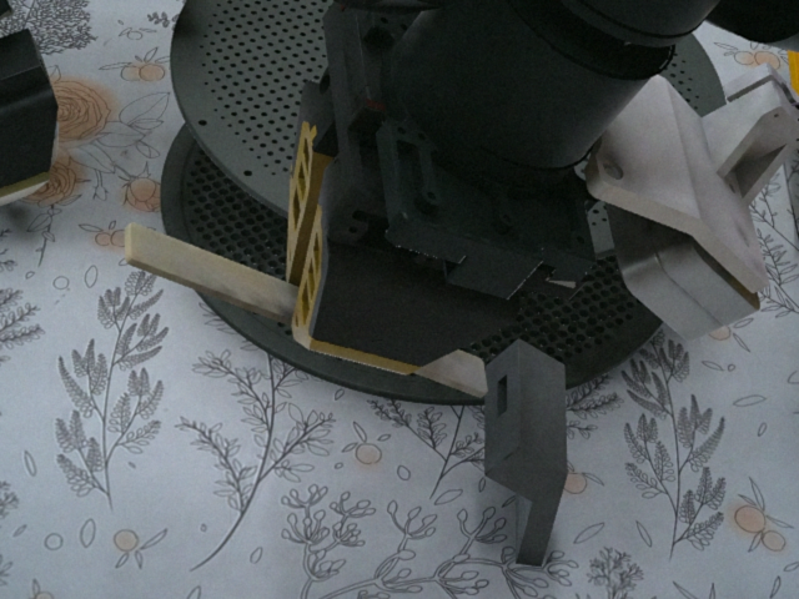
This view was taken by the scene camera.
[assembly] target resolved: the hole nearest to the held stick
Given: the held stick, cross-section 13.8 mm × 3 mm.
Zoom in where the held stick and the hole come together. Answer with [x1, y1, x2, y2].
[410, 320, 550, 460]
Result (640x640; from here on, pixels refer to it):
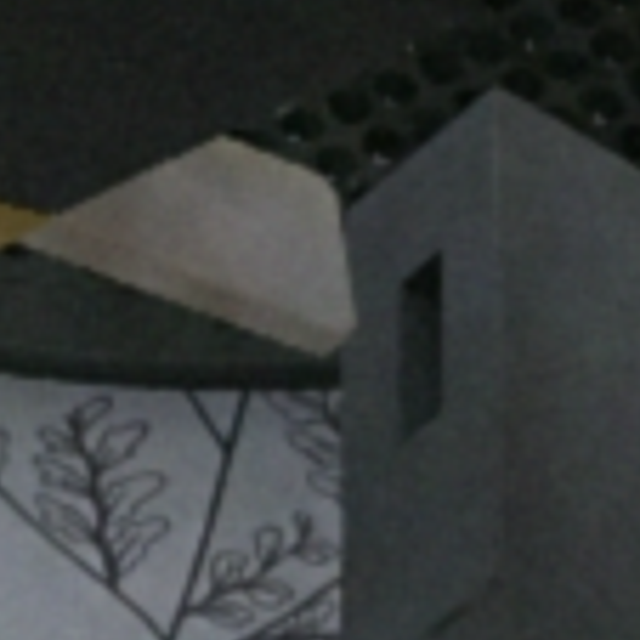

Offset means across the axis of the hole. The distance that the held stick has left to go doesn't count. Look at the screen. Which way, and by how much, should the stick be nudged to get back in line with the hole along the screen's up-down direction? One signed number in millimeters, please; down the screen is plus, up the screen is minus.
+1.6 mm

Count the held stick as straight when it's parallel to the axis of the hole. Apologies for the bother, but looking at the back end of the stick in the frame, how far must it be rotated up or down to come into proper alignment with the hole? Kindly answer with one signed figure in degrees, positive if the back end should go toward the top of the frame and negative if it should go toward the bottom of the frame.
+7°

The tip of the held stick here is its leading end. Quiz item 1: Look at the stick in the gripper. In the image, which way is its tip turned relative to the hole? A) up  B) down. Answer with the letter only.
A

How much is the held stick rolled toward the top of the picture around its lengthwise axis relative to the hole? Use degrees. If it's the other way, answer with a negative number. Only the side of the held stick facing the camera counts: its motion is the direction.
-2

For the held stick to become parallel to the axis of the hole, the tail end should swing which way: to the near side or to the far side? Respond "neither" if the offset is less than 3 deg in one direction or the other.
far side
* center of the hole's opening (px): [421, 346]
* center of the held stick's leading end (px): [335, 270]
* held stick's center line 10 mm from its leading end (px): [224, 227]
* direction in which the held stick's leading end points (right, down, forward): [0.78, 0.31, 0.54]
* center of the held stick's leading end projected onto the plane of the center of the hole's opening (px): [446, 333]
